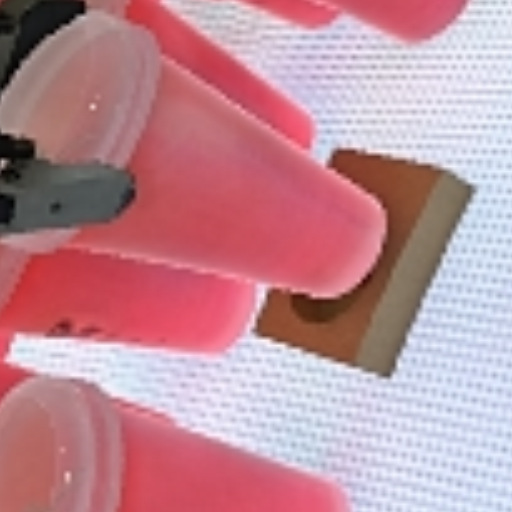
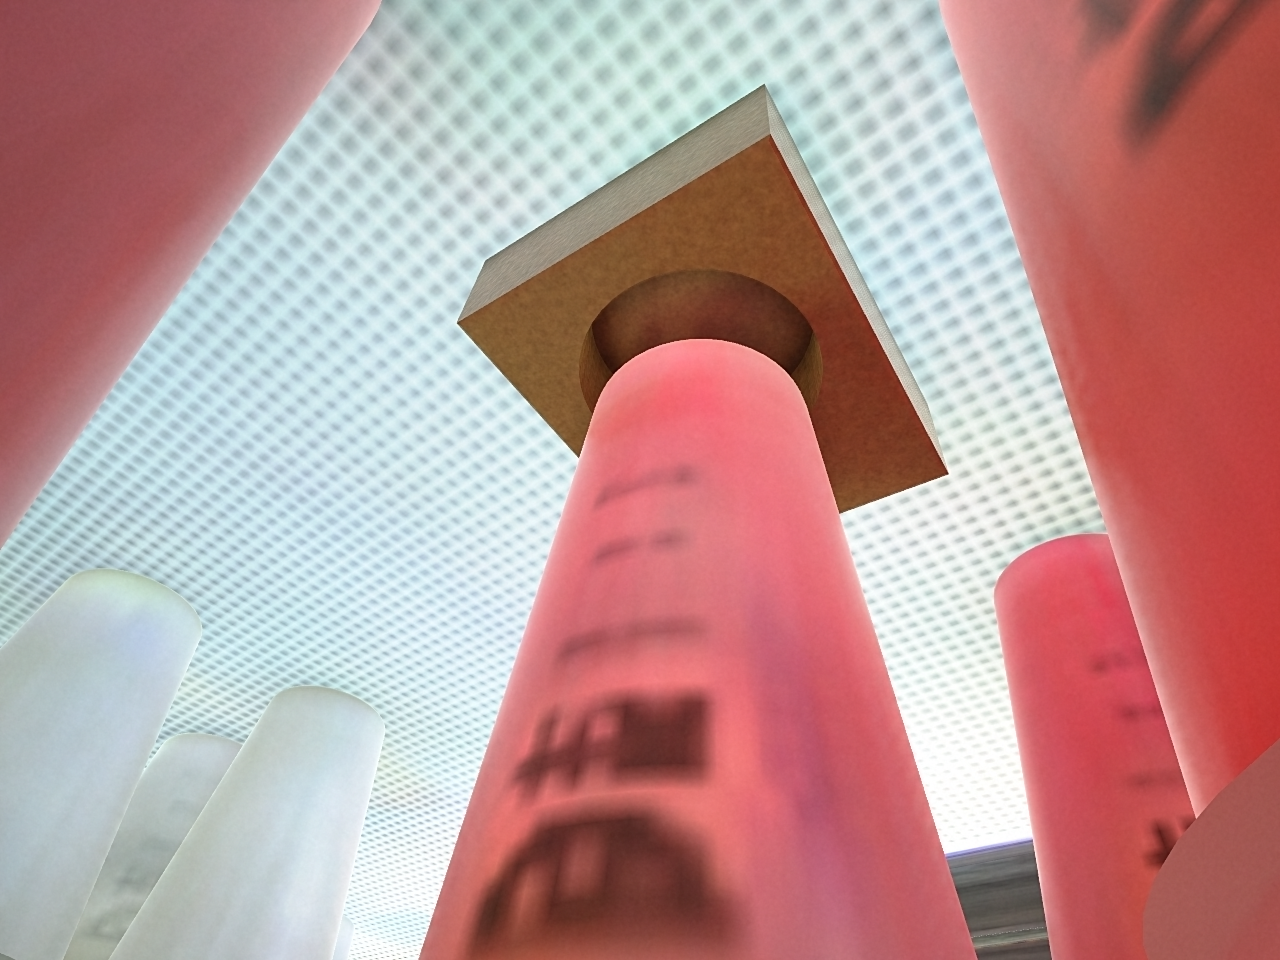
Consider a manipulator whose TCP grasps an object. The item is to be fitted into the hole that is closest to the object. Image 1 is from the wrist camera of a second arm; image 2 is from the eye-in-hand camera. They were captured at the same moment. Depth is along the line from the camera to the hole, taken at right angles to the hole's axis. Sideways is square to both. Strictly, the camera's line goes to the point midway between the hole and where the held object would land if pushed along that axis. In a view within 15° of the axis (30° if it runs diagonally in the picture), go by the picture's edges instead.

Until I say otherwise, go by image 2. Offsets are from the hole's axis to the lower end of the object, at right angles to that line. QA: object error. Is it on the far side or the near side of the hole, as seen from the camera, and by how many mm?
Far side, 12.0 mm

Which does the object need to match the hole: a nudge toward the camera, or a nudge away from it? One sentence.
It needs a nudge toward the camera.

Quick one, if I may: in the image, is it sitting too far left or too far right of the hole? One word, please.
right

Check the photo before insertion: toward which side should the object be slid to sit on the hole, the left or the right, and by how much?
The left, 0.6 mm
